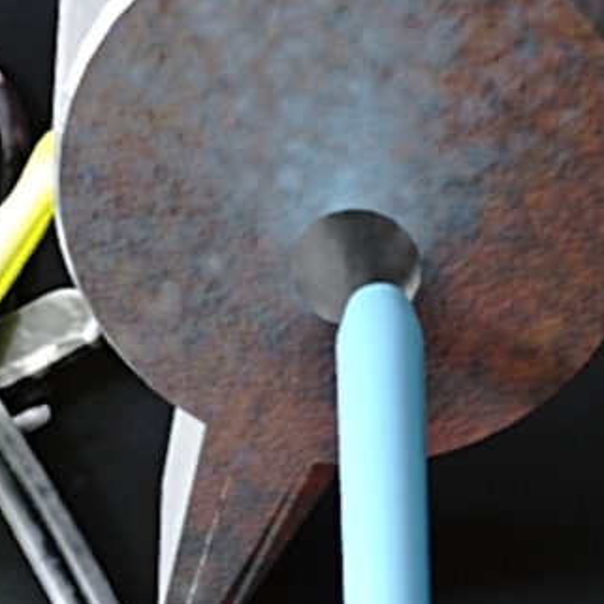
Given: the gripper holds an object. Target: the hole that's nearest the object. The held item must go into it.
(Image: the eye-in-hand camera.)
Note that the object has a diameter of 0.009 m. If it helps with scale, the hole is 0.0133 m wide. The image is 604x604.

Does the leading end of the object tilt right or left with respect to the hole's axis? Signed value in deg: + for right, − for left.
-1
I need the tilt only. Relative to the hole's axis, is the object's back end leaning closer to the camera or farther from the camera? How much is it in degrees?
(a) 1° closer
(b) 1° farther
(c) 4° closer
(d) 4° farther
d
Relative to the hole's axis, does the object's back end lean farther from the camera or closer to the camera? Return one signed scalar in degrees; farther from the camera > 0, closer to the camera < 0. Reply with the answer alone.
+4
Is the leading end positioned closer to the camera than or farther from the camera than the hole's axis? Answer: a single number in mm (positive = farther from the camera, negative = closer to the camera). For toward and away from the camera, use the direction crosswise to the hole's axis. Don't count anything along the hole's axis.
+3.1
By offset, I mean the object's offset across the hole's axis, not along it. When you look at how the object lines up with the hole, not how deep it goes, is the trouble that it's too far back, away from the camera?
Yes
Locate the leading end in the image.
(379, 310)
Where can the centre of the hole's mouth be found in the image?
(356, 271)
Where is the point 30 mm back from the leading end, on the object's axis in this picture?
(387, 580)
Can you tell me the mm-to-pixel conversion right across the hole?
9.7
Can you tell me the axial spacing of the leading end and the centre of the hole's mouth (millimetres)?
1.6 mm
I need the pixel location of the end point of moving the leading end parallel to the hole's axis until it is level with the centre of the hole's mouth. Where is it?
(379, 297)
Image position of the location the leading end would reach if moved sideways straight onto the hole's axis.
(356, 284)
